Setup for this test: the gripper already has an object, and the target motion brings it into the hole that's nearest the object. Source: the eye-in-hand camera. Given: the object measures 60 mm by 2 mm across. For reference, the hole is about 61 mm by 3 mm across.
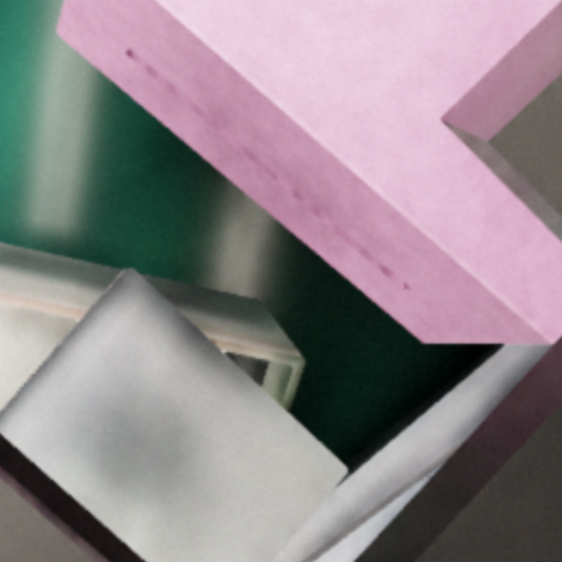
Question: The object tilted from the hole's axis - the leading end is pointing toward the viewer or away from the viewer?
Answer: away
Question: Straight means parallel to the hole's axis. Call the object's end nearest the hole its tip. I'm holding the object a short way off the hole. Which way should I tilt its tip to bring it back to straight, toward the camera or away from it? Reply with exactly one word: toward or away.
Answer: toward
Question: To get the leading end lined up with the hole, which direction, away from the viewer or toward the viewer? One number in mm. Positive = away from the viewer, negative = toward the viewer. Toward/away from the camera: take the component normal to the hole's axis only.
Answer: -28
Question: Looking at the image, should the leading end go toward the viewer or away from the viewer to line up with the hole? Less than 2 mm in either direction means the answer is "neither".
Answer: toward
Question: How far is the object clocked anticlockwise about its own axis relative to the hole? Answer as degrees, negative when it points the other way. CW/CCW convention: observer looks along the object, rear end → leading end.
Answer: 0.6
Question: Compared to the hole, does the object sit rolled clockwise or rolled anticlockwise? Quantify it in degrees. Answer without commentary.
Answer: anticlockwise, 0.6 degrees
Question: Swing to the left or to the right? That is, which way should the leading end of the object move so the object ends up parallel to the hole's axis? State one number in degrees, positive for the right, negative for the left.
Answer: -3.7
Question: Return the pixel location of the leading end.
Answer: (240,369)
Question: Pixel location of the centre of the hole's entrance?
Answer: (271,173)
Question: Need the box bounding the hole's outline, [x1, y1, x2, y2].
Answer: [125, 47, 412, 290]
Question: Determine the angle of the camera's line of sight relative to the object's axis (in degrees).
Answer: 77.5 degrees
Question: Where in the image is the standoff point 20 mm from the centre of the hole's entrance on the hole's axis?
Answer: (197,271)
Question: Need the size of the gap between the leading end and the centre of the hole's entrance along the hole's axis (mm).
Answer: 24 mm
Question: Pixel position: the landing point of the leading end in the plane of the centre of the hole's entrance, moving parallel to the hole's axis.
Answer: (316,270)
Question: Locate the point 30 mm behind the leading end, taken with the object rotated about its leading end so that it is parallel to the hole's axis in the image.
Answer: (147,492)
